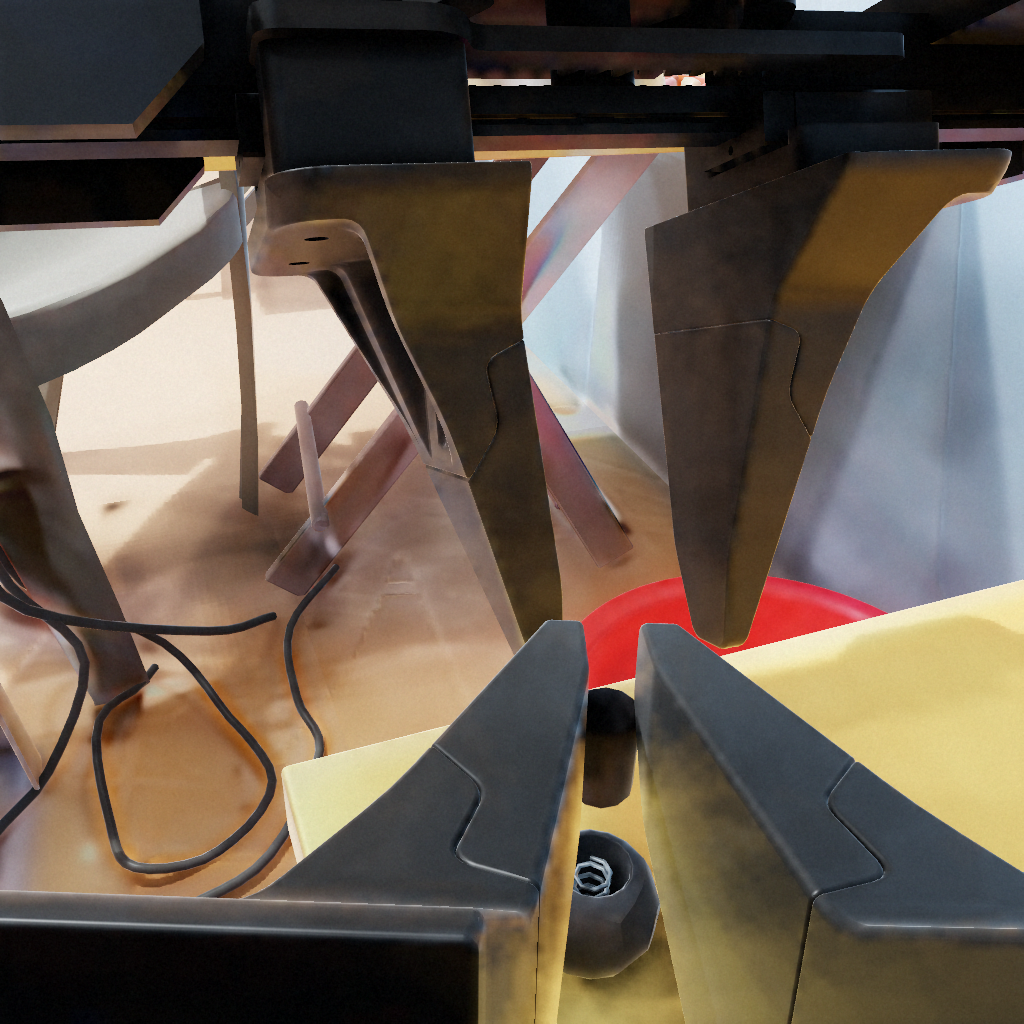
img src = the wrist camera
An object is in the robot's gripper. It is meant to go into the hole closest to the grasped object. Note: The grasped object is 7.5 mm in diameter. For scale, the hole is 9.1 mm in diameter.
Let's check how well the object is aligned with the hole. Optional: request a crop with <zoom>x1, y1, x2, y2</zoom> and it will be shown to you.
<zoom>390, 660, 710, 980</zoom>
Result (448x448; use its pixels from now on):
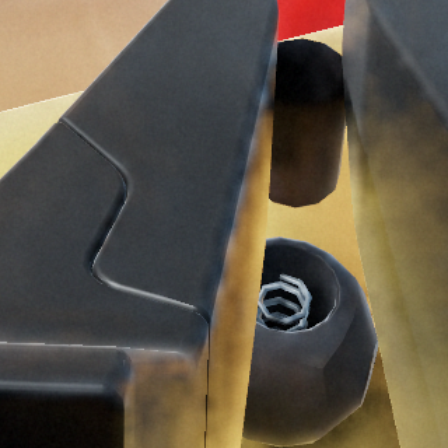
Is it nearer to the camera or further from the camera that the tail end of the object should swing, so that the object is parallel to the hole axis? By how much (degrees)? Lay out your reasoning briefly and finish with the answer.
If it were straight, the object would be seen about 44° from end-on
It's seen about 40° from end-on
Its tail end leans 44 - 40 = 4° nearer to the camera, so its leading end points further from the camera
=> 4° further
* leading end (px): (293, 173)
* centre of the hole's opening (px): (285, 286)
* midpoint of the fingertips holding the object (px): (297, 8)
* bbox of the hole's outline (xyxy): [235, 245, 335, 330]
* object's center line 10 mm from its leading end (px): (301, 91)
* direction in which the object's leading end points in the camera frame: [-0.01, 0.82, 0.57]
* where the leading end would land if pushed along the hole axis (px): (282, 281)
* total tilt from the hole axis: 4°
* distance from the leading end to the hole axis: 0.6 mm
